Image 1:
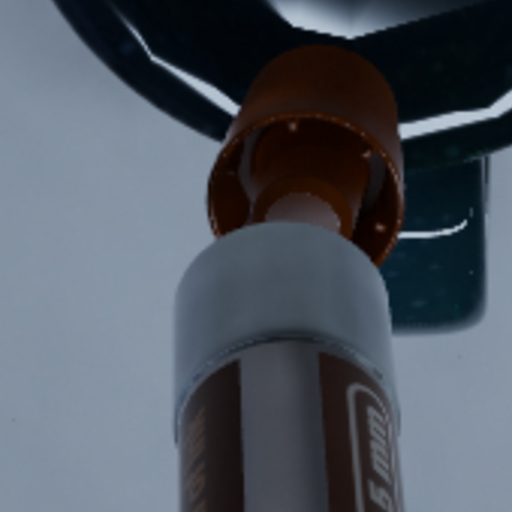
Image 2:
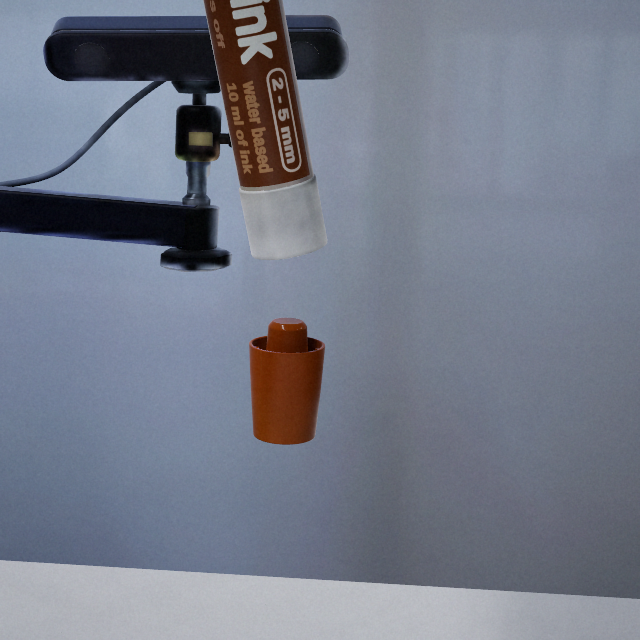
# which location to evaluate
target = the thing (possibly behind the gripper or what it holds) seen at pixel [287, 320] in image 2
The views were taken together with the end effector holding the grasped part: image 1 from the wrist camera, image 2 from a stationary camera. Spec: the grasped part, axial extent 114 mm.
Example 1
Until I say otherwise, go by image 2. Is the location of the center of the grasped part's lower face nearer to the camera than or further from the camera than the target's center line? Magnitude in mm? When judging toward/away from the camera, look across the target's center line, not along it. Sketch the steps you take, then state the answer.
Image 2: leading end at [289, 248], target at [287, 320]
Image 1: leading end at [280, 309], target at [300, 228]
Let g be the gap along the axis, d the offset away from image 2's camera, and s the offset to the right in image 2
s ≈ 0.0 mm
In image 2 it looks 16.7 mm out along the axis: 0.97 g + 0.22 d = 16.7
In image 1 it looks -0.3 mm across the axis (right is positive): -0.94 d - 0.35 s = -0.3
Solving: g = 17.1 mm, d = 0.3 mm
Final answer: Further, 0.3 mm
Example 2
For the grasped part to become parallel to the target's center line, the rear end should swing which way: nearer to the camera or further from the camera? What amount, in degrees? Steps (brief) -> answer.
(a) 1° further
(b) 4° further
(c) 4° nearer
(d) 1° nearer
If it were straight, the grasped part would be seen about 80° from end-on
It's seen about 76° from end-on
Its rear end leans 80 - 76 = 4° nearer to the camera, so its leading end points further from the camera
Final answer: b
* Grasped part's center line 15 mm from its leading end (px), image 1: [286, 419]
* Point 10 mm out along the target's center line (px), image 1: [291, 274]
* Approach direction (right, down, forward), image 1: [0.06, -0.46, 0.89]
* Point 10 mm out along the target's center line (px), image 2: [289, 279]
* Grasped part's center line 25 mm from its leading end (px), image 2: [269, 143]
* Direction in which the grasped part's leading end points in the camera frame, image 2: [0.17, 0.94, 0.30]
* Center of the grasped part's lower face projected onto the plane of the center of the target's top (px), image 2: [287, 320]
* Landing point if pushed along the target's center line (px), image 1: [296, 229]
